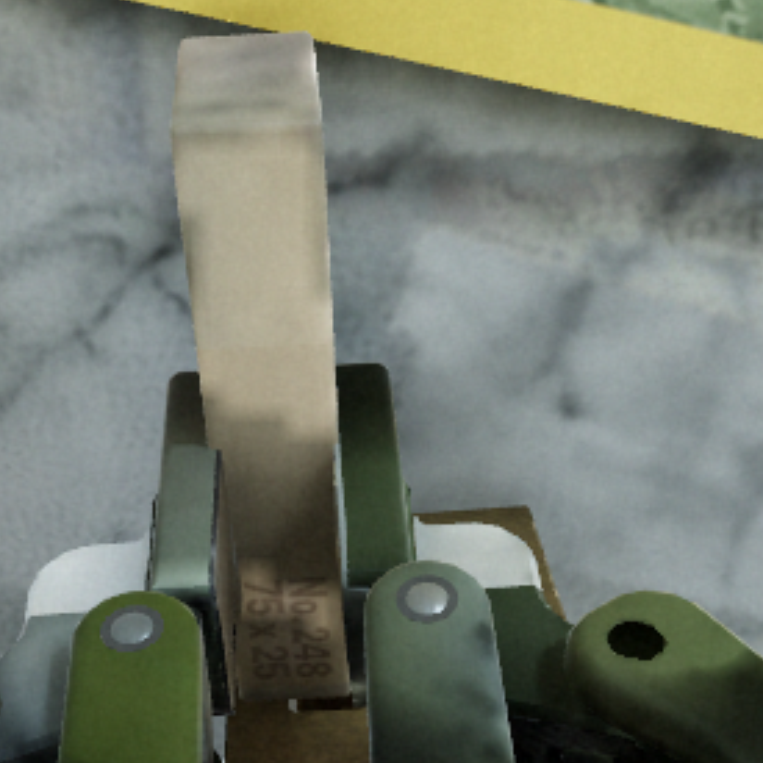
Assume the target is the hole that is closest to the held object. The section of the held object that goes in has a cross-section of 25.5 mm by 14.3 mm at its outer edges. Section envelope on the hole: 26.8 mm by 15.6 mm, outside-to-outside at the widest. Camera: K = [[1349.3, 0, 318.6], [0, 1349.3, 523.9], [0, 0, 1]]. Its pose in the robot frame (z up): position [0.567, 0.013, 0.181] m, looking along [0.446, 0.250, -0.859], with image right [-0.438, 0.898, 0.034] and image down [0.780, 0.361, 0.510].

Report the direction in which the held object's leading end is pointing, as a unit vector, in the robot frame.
[0.86, 0.49, -0.13]
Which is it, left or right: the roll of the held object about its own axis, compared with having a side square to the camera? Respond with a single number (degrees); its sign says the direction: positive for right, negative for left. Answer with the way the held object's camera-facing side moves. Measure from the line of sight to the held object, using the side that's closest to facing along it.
-2
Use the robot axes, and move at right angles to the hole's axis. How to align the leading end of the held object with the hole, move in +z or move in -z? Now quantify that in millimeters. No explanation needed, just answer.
+z, 0.4 mm
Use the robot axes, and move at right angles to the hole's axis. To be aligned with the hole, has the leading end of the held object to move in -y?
No
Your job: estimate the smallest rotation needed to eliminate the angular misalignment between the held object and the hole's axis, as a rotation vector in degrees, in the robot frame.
[4, -7, 0]
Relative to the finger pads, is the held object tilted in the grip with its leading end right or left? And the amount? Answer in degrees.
0°
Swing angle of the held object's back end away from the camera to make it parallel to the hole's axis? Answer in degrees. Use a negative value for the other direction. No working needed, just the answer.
8
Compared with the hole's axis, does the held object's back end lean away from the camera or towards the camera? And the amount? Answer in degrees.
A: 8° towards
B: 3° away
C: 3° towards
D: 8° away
A
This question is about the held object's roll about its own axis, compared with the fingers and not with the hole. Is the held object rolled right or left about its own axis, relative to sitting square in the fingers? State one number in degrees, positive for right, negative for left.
1
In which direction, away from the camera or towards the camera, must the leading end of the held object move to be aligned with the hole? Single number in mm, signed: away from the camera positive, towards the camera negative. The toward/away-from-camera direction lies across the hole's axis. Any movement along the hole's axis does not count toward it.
-0.5
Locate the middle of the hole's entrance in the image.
(345, 647)
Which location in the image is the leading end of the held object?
(293, 633)
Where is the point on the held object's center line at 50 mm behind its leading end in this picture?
(262, 302)
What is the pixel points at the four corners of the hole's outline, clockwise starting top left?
(286, 596), (396, 588), (413, 705), (288, 714)
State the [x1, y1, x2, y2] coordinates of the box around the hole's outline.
[286, 588, 413, 714]
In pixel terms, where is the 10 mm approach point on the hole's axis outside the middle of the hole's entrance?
(341, 585)
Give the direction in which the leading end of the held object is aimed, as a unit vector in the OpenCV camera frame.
[0.05, 0.78, 0.62]
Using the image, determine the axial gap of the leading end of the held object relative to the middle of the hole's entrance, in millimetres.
2.6 mm
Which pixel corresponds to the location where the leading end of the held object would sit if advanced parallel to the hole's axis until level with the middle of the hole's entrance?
(294, 649)
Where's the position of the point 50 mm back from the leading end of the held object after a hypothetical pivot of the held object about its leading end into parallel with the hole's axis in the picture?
(259, 276)
